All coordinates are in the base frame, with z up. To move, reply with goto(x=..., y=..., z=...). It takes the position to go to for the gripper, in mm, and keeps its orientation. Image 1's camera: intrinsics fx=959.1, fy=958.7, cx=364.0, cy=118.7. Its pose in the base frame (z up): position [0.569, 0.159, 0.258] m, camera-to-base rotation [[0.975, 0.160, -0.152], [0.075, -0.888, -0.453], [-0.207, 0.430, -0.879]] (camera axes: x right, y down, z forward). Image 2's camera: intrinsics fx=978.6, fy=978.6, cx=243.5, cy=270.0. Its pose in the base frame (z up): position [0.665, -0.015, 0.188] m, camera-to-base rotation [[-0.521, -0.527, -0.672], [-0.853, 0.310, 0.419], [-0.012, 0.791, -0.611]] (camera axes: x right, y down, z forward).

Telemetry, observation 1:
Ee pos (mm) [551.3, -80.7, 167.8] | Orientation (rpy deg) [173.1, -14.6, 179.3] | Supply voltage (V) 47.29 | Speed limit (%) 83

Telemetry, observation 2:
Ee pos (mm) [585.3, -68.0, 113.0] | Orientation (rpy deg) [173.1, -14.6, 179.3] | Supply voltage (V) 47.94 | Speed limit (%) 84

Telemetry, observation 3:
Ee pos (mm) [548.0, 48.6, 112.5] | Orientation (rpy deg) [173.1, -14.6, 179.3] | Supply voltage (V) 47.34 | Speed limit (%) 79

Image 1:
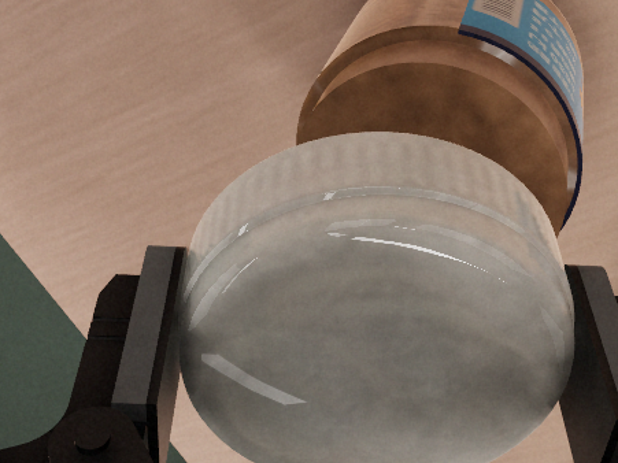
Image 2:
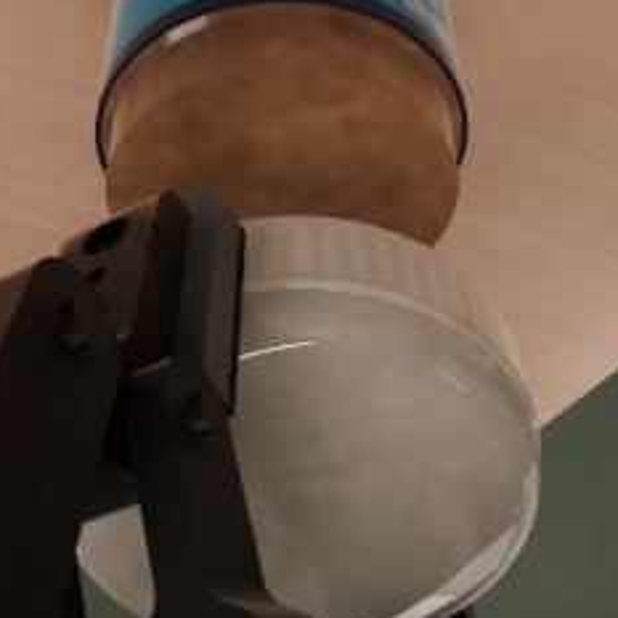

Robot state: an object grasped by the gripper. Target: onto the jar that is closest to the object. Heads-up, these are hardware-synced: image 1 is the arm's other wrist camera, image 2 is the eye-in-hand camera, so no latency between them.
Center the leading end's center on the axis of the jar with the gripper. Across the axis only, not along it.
goto(x=552.5, y=47.5, z=112.5)
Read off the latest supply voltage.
47.34 V
